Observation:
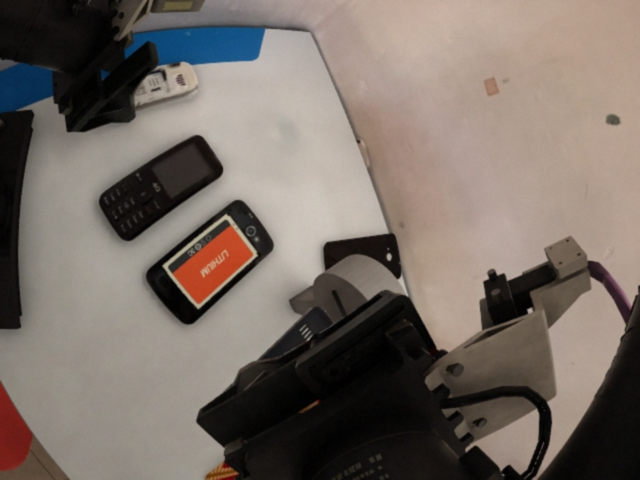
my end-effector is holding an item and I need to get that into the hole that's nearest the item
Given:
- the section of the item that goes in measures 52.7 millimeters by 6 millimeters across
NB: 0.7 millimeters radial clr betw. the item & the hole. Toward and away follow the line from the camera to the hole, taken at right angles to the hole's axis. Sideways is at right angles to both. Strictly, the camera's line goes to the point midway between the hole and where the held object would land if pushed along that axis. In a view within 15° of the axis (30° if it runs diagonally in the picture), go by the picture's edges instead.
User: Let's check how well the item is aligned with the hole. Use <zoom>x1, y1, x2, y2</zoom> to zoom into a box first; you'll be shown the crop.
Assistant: <zoom>270, 250, 390, 370</zoom>
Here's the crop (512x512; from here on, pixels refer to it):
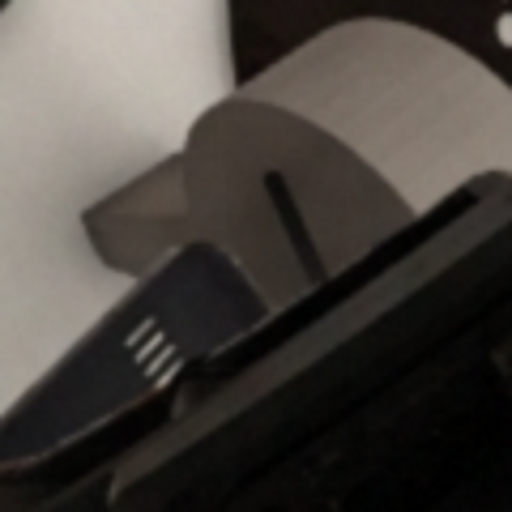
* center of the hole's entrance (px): [321, 285]
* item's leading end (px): [274, 322]
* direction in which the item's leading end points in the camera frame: [0.59, -0.48, 0.65]
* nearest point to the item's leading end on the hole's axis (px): [271, 325]
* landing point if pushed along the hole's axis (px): [324, 282]
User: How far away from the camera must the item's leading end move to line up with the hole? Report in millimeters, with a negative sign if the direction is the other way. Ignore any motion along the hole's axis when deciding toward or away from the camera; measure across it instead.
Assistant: 1.8
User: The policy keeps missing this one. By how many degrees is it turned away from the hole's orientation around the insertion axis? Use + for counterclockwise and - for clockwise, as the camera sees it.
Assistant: 5°
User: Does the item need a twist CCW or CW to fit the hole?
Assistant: It needs a 5° twist CW.
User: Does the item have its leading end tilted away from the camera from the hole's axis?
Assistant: yes
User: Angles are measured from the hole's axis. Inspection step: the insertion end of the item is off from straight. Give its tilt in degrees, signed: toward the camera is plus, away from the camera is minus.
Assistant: -6°
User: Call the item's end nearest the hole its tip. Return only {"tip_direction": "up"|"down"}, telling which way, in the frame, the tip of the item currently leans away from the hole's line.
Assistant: {"tip_direction": "up"}
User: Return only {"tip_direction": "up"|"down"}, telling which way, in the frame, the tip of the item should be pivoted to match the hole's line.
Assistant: {"tip_direction": "down"}
